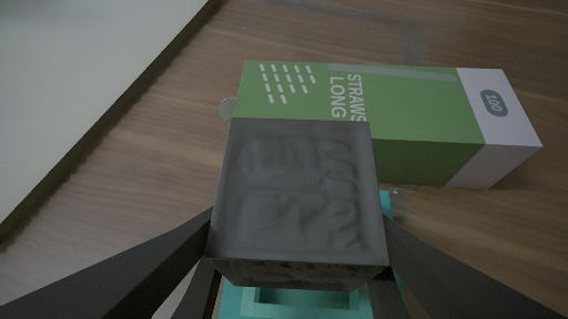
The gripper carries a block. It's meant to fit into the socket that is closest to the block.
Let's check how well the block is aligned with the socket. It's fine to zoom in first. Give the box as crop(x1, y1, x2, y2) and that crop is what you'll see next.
crop(160, 49, 430, 319)
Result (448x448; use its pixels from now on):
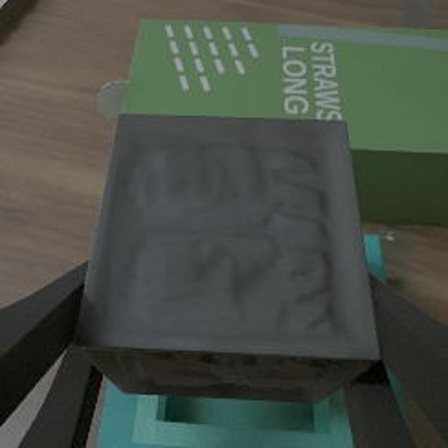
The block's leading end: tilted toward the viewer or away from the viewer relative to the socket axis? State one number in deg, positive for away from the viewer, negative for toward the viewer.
1
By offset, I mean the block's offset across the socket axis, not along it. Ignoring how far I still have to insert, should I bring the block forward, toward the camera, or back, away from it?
I should bring it forward.
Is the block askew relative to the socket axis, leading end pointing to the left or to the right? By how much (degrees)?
0°
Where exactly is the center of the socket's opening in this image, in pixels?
(244, 338)
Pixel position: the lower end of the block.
(223, 301)
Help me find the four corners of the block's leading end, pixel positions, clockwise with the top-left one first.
(144, 219), (307, 225), (320, 404), (121, 393)
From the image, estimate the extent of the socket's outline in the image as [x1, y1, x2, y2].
[155, 260, 331, 434]
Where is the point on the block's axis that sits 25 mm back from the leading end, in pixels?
(225, 269)
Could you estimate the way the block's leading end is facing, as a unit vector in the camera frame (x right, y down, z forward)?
[0.01, 0.54, 0.84]
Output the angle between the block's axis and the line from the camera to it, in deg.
18
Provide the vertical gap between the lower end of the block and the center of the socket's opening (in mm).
26
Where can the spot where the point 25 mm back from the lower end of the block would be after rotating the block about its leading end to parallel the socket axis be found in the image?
(225, 268)
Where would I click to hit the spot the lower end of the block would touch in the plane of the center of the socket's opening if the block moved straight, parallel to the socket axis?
(221, 326)
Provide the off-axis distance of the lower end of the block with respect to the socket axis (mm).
9
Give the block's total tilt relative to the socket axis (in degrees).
1
